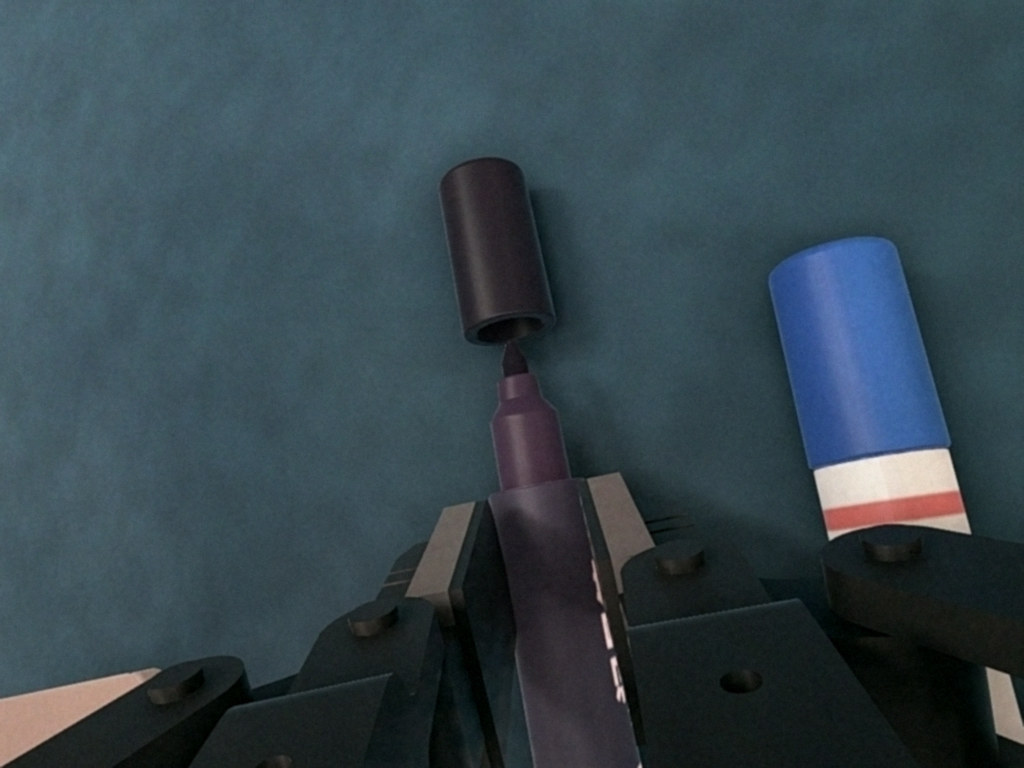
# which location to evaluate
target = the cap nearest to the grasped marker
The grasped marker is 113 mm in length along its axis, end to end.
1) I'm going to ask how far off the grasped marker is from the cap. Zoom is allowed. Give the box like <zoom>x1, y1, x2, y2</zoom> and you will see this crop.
<zoom>360, 210, 650, 500</zoom>
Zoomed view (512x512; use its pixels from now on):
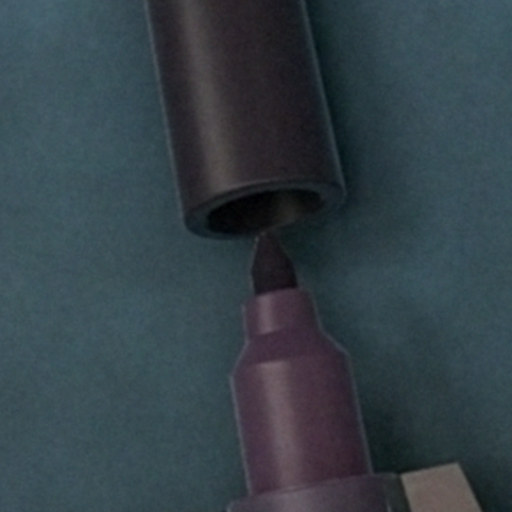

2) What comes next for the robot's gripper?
Tilt the grasped marker's rear end 4° to the near side, pivoting on its leading end. Move the grasped marker 8 mm to the far side. Then push it straight in.

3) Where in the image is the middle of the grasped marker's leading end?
[265, 234]

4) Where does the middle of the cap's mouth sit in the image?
[264, 212]

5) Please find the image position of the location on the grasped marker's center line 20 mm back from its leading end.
[301, 431]

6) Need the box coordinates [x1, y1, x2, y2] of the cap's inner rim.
[206, 189, 322, 233]

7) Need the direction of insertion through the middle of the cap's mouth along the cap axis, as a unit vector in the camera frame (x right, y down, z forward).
[-0.18, -0.95, 0.26]

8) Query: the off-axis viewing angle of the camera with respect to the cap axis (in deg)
71°

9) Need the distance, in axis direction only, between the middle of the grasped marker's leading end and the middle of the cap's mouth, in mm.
5 mm

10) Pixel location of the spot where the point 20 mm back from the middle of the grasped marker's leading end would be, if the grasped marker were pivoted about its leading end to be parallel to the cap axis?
[303, 429]

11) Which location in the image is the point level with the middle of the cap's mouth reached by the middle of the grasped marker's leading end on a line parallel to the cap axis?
[256, 188]

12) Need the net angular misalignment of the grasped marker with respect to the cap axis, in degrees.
4°
